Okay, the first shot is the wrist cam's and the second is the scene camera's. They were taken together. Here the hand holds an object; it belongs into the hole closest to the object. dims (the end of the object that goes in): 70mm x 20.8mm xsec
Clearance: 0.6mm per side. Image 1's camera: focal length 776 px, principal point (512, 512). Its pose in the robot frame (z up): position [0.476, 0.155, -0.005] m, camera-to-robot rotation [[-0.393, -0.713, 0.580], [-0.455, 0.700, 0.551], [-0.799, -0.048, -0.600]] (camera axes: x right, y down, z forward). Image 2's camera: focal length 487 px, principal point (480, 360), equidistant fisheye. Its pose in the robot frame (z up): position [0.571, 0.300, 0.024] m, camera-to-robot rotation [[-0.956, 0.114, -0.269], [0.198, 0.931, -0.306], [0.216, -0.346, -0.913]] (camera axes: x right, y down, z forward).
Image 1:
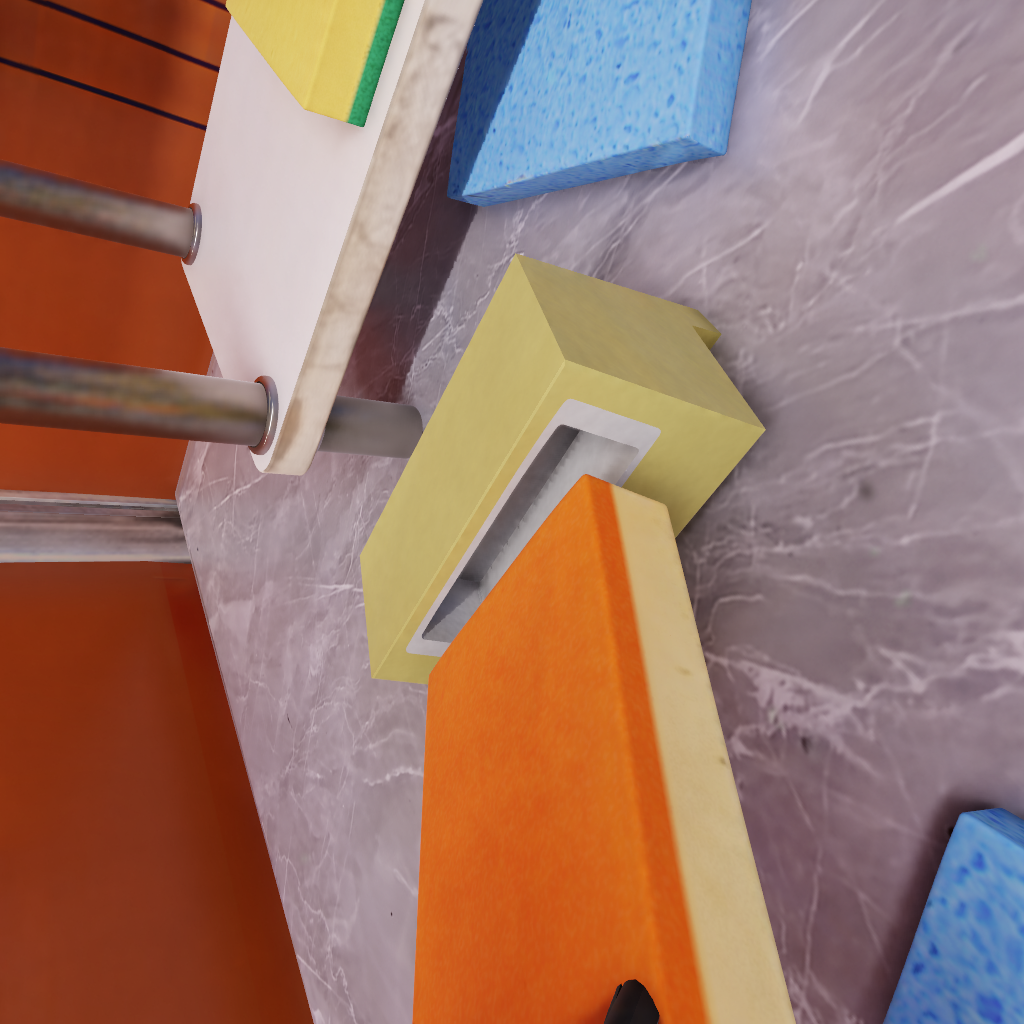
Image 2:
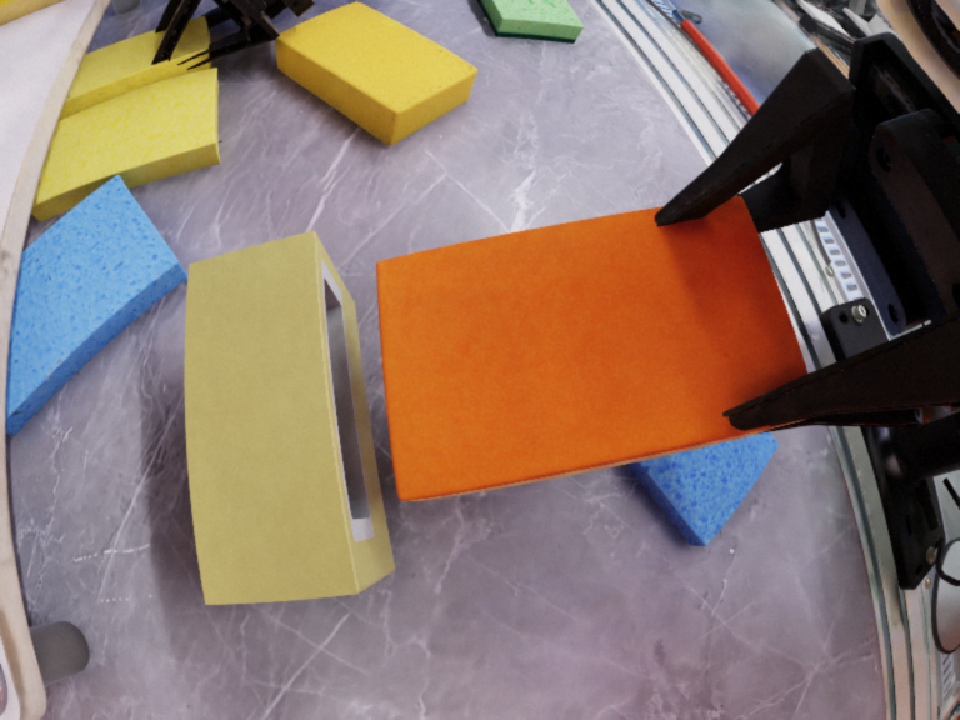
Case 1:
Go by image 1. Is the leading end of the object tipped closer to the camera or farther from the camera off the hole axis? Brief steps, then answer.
If it were straight, the object would be seen about 52° from end-on
It's seen about 49° from end-on
Its tail end leans 52 - 49 = 3° closer to the camera, so its leading end points farther from the camera
Answer: farther
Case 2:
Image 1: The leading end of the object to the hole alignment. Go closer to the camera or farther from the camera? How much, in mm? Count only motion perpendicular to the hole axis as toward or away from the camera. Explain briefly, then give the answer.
Image 1: leading end at (536, 594), hole at (521, 551)
Image 2: leading end at (392, 380), hole at (343, 398)
Let g be the gap along the axis, d the offset away from image 1's camera, and s the offset to the right in image 1
s ≈ 0.4 mm
In image 1 it looks 9.9 mm out along the axis: 0.75 g + 0.66 d = 9.9
In image 2 it looks -2.3 mm across the axis (down is positive): 0.92 d - 0.39 s = -2.3
Solving: g = 15.3 mm, d = -2.3 mm
Answer: farther, 2.3 mm
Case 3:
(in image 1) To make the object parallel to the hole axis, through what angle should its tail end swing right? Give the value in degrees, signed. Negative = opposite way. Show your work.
Leading end at (536, 594)
50 mm back along its center line: (555, 819)
If it were straight, that would be at (603, 816)
The difference has a component of 46.4 px left
At about 5.88 px/mm, that's 46.4 / 5.88 = 7.9 mm
Its tail end leans asin(7.9 / 50) = 9° that way, so its leading end points right
Answer: +9
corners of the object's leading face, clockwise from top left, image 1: (580, 467), (670, 503), (503, 690), (427, 669)
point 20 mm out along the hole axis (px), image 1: (541, 618)
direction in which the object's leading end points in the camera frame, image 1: [-0.04, -0.68, 0.73]
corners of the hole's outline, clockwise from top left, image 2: (323, 275), (341, 305), (370, 518), (351, 519)
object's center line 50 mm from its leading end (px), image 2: (564, 348)
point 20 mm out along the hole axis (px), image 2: (409, 385)
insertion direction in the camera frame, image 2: [-0.98, 0.19, -0.06]
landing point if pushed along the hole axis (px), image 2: (342, 390)
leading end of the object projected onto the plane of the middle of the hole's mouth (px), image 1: (521, 544)
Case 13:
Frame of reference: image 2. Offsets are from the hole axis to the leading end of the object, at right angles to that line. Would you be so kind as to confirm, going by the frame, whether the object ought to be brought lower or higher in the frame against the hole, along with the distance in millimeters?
Lower, 2.3 mm
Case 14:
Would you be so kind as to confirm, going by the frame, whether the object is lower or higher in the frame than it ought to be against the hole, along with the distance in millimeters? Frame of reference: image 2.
Higher, 2.3 mm
